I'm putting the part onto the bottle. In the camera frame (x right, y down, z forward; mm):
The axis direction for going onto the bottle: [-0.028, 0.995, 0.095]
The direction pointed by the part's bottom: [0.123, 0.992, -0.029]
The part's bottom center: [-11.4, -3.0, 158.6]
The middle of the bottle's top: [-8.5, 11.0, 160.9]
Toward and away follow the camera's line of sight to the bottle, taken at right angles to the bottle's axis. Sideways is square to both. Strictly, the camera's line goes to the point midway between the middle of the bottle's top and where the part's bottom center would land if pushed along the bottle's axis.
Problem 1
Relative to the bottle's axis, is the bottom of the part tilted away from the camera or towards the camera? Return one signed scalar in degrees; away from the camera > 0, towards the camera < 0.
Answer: -8
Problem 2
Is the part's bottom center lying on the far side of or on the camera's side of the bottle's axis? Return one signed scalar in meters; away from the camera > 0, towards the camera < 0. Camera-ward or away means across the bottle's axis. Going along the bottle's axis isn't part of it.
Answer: -0.0008
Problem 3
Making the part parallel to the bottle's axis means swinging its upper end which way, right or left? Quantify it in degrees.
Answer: 8 degrees right
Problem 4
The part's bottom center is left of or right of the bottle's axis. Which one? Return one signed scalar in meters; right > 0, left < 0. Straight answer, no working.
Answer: -0.0033
